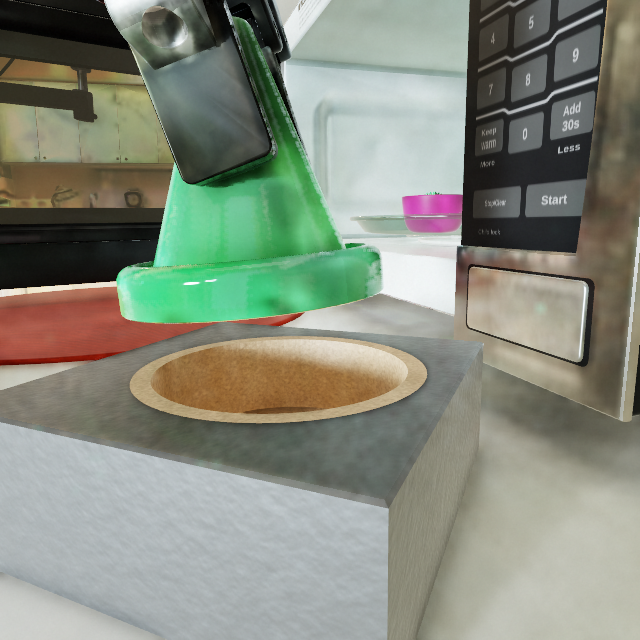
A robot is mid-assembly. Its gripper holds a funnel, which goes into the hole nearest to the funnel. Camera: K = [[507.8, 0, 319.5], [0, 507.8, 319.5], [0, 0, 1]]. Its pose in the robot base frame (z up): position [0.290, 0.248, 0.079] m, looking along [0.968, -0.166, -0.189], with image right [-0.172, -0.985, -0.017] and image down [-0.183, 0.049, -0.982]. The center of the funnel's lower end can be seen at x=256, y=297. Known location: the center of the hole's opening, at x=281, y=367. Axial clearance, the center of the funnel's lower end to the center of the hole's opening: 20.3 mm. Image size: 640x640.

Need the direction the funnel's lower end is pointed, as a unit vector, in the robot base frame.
[-0.02, -0.07, -1.00]
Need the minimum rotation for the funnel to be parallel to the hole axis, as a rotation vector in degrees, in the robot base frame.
[4, -1, 0]
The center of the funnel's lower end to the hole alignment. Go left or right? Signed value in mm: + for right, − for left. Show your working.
Lower end at x=256, y=297, hole at x=281, y=367
Gap along the axis ≈ 20.3 mm
Pushed straight in, it lands at x=259, y=369
Its miss has a component of 22.0 px left
Scale that way ≈ 3.55 px/mm
Offset = 22.0 / 3.55 = 6.2 mm
Answer: 6.2
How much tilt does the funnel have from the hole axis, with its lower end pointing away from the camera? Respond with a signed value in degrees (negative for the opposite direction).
-1
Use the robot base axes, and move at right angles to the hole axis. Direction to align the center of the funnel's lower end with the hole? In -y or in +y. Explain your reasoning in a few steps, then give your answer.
Move right ≈ 6.2 mm, along [-0.07, -1.00, 0.00]
Move away from the camera ≈ 0.3 mm, along [1.00, -0.07, 0.00]
y: 6.2 × -1.0 + 0.3 × -0.07 = -6.2 mm
Answer: -y
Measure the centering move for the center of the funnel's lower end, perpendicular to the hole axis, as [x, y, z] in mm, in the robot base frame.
[-0.1, -6.2, 0.0]
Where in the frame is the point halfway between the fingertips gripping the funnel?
x=262, y=186
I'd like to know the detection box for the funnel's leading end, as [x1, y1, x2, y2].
[121, 280, 383, 323]
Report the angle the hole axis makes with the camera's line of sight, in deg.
74
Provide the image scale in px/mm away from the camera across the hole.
1.0
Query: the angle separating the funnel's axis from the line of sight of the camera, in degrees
83
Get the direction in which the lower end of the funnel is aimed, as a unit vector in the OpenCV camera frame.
[0.09, 0.98, 0.18]
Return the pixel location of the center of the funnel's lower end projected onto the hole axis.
x=279, y=296
